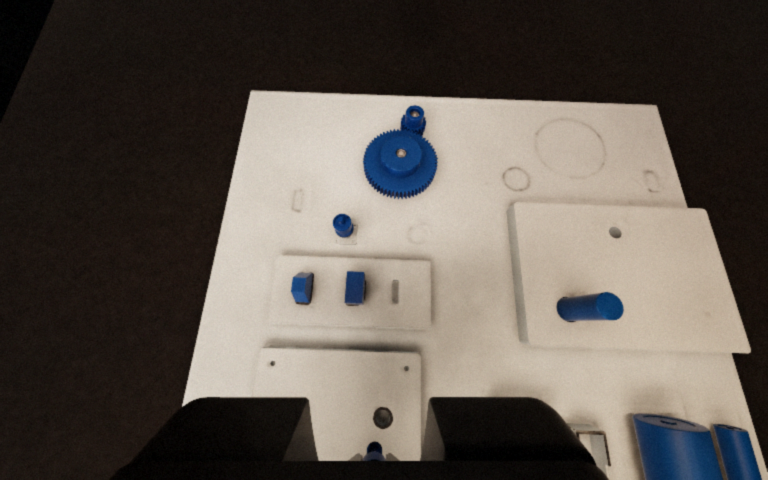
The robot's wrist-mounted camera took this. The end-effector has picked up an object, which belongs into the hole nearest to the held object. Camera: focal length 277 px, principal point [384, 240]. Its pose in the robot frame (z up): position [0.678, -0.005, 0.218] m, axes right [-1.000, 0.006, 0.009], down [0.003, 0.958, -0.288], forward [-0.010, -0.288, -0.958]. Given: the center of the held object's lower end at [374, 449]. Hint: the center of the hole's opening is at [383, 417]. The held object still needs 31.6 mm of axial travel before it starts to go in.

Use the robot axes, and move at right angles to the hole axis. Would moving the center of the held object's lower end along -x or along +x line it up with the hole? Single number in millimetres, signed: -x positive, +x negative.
5

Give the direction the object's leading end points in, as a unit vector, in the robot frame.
[0.01, -0.02, -1.00]

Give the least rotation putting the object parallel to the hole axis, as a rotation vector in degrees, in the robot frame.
[1, 1, 0]

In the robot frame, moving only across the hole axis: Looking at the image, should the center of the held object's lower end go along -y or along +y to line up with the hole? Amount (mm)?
-y, 6 mm

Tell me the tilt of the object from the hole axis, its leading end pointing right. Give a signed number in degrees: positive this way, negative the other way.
-1

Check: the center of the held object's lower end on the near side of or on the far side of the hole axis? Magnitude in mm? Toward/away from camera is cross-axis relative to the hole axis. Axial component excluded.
Far side, 6 mm

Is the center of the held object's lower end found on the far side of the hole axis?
Yes
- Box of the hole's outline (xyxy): [375, 409, 389, 425]
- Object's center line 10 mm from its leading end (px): [374, 459]
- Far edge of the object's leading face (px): [374, 459]
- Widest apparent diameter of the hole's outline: 16 px
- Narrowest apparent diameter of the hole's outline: 14 px
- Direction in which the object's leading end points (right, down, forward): [-0.02, 0.27, 0.96]
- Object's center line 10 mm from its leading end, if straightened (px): [374, 458]
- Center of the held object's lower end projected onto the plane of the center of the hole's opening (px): [375, 428]
